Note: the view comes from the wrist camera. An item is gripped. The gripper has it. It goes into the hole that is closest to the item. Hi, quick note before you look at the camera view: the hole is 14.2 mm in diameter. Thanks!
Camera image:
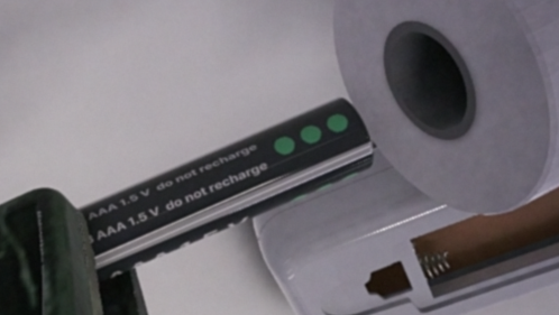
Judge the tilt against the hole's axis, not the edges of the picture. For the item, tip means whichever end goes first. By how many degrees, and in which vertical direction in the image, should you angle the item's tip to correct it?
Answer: 4° up
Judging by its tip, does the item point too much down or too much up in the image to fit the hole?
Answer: down
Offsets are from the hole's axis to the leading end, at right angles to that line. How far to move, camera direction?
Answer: 2.2 mm away from the camera.
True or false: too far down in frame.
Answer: True
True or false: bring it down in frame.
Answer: False
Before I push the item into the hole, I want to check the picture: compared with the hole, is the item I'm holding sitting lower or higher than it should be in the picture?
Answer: lower
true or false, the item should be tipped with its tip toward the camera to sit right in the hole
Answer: false
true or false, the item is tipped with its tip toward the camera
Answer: true
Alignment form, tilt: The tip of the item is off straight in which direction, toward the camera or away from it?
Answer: The tip is off straight by 10° toward the camera.
